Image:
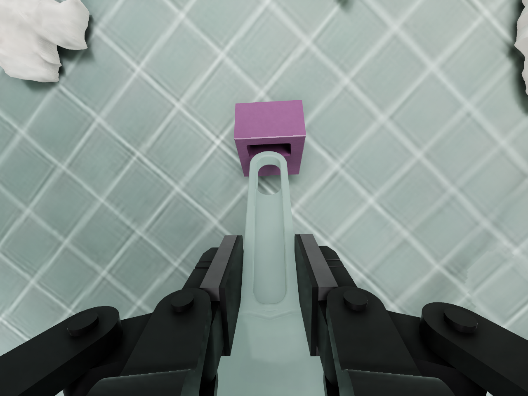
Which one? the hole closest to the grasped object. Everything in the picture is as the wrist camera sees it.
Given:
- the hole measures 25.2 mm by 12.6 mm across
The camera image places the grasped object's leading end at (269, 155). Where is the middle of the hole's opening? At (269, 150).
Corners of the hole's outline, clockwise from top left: (246, 145), (291, 143), (290, 156), (248, 157)
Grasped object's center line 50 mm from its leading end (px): (269, 234)
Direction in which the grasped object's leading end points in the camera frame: [0.01, -0.83, 0.56]
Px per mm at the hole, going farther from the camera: 1.0
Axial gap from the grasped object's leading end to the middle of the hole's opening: 1.1 mm
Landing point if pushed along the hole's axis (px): (269, 153)
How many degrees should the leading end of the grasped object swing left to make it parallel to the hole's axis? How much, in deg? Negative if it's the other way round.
1
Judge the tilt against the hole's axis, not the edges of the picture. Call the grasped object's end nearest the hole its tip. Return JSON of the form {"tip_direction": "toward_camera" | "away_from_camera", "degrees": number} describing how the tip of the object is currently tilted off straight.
{"tip_direction": "away_from_camera", "degrees": 10}
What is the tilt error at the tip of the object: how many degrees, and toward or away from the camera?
10° away from the camera
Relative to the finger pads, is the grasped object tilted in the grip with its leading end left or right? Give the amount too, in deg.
Right, 1 degree
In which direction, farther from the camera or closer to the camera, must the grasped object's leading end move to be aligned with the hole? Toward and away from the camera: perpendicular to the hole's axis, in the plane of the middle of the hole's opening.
Closer
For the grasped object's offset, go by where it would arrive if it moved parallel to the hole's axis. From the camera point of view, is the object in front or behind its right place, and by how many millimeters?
Behind, 2.6 mm
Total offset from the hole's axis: 2.7 mm
